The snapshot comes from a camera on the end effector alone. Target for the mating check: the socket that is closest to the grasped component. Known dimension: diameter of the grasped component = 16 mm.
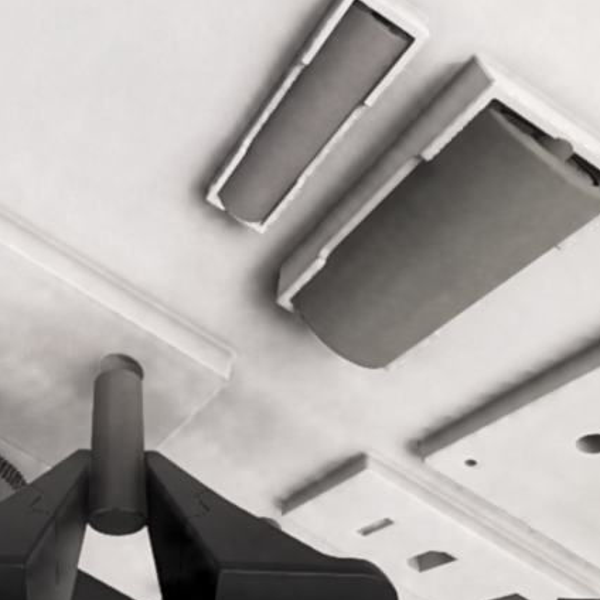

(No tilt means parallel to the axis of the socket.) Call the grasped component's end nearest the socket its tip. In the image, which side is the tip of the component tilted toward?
Left
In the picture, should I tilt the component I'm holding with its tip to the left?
No
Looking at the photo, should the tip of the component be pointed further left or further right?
It should be pointed further right.
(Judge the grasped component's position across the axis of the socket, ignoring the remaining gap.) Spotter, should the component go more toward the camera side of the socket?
No
